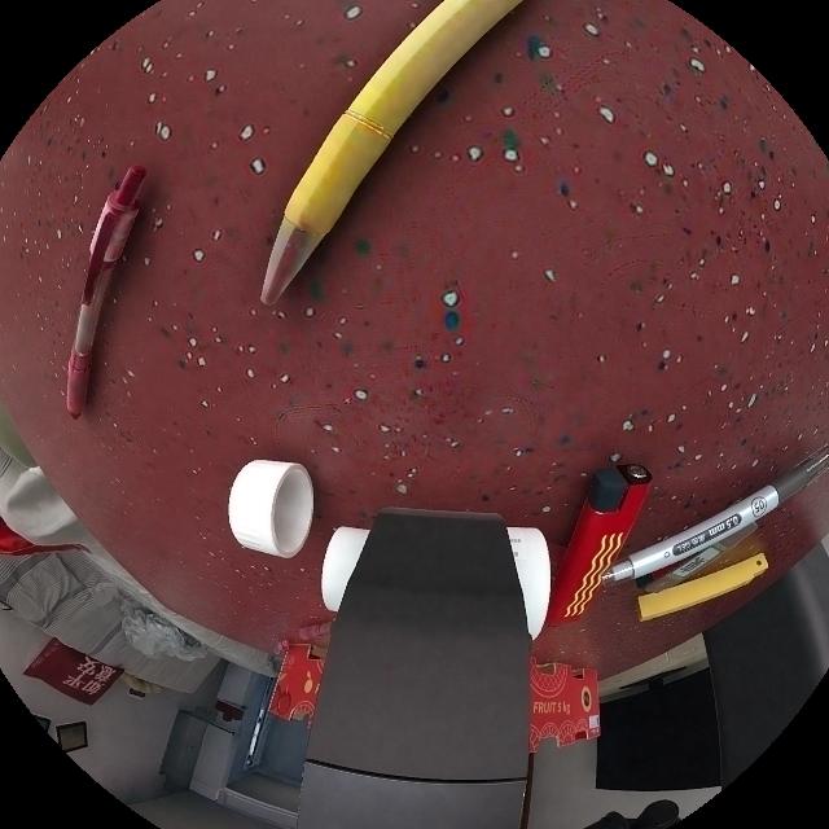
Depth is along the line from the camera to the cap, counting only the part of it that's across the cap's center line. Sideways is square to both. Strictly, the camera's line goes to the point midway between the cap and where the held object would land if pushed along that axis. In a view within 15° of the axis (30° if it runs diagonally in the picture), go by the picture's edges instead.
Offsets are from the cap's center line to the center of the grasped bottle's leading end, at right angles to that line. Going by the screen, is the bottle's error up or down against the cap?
The error is down on the screen.
